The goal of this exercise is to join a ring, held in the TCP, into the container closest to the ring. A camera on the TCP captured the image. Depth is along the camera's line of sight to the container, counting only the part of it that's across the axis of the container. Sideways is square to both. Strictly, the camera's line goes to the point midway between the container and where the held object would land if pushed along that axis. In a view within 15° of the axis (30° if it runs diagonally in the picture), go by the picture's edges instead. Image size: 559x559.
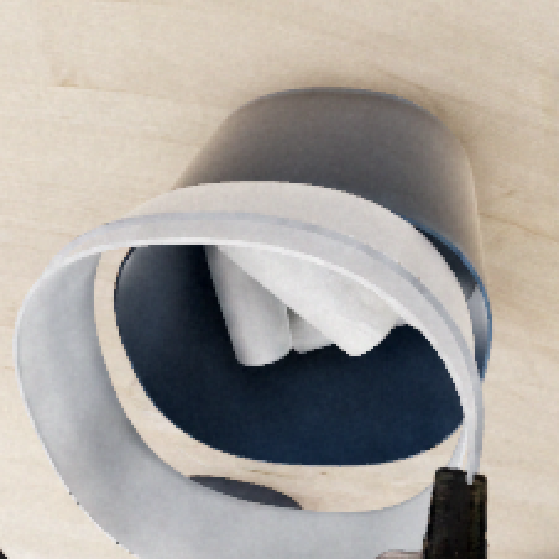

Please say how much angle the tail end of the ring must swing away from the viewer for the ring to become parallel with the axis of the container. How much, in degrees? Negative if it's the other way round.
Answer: 10
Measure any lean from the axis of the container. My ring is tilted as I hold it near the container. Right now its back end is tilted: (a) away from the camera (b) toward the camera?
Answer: b
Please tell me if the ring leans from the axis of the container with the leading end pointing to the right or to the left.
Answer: right
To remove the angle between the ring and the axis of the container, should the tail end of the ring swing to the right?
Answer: yes
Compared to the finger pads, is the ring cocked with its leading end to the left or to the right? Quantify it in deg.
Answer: 0°
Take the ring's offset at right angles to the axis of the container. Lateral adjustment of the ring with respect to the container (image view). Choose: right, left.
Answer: Right
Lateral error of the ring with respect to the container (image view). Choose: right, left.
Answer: Left
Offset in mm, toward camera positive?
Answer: 11.2 mm
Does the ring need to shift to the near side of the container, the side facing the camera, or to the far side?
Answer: far
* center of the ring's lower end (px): (270, 378)
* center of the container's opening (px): (299, 362)
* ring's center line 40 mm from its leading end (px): (226, 468)
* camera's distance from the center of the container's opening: 20.0 cm
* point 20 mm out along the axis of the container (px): (290, 407)
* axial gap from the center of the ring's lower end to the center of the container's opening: 18.7 mm
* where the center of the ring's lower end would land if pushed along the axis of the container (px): (280, 336)
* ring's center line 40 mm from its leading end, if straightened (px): (247, 488)
